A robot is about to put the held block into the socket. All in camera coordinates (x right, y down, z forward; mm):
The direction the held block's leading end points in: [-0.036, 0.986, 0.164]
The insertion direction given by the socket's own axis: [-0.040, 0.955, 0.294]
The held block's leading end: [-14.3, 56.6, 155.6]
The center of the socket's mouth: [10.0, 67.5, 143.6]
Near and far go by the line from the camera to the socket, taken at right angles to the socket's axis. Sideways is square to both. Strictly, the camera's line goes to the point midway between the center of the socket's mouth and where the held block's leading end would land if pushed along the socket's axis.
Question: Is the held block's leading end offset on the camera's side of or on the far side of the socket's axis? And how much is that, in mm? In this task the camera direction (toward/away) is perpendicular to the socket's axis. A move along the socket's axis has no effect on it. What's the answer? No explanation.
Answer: 14 mm to the far side

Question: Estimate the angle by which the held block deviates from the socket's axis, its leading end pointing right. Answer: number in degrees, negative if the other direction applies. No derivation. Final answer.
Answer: 0

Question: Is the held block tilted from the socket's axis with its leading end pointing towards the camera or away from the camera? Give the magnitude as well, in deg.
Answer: 8 degrees towards

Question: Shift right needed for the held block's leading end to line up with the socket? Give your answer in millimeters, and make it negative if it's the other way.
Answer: 25
